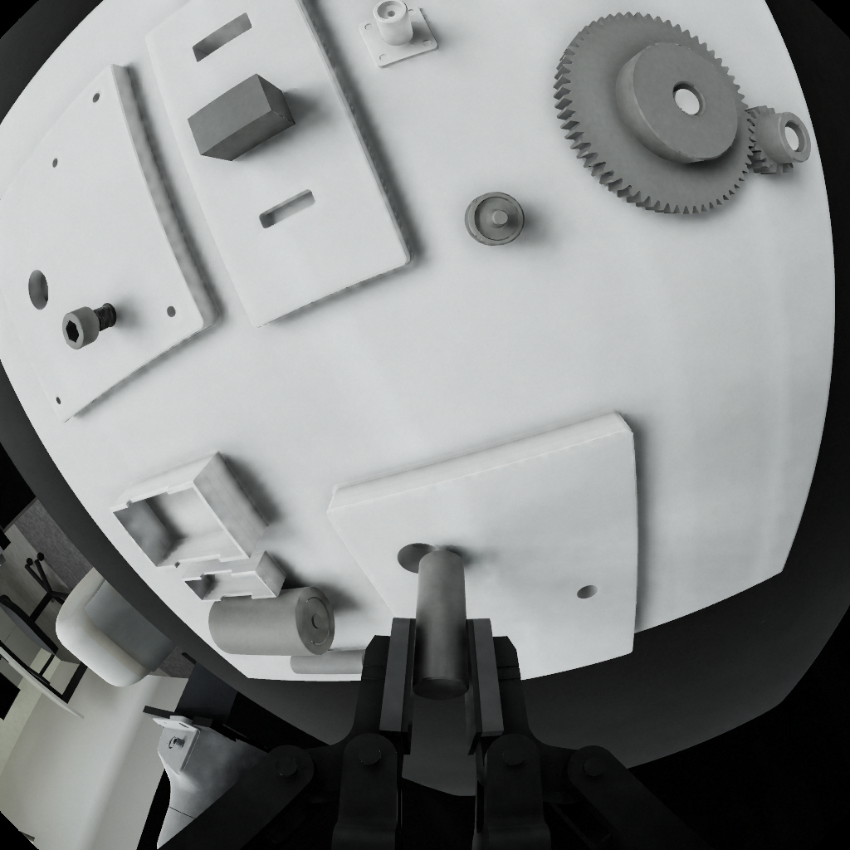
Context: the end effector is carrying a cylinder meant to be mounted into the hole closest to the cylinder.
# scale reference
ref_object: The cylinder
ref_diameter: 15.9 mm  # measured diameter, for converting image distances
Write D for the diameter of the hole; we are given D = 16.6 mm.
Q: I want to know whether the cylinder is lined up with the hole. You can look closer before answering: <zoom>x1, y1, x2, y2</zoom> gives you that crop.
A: <zoom>300, 490, 540, 730</zoom>
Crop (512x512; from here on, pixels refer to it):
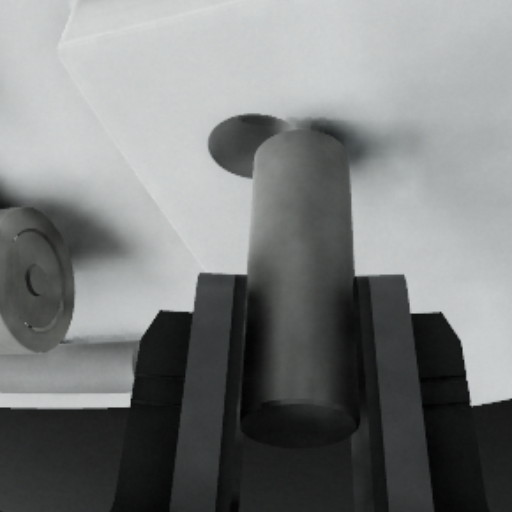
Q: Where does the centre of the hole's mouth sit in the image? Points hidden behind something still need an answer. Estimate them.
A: (256, 148)
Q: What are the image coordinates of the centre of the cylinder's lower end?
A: (301, 160)
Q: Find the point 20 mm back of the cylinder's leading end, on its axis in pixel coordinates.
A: (300, 255)
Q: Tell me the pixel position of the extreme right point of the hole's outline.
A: (305, 151)
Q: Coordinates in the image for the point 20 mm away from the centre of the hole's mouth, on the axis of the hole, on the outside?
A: (248, 240)
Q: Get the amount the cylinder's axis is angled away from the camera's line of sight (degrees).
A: 47
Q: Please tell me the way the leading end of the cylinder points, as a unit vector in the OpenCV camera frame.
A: [0.04, -0.46, 0.89]
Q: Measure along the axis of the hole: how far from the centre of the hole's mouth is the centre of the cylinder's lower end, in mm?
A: 3.7 mm
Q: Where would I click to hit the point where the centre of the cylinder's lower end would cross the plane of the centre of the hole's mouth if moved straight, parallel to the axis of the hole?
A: (302, 144)
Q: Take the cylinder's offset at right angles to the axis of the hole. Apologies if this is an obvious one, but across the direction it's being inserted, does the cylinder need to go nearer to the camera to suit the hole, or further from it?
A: further
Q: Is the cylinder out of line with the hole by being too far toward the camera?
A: Yes
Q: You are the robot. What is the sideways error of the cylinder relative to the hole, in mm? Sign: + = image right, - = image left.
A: +7.8 mm
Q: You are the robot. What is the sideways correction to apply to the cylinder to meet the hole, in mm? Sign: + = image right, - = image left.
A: -7.8 mm
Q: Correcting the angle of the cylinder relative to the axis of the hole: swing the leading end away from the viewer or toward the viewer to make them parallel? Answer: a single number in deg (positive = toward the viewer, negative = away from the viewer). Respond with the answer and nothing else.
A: +1
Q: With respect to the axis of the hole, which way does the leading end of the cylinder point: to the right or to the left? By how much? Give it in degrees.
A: 1 degree left
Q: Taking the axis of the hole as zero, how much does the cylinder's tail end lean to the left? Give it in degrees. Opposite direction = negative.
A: -1
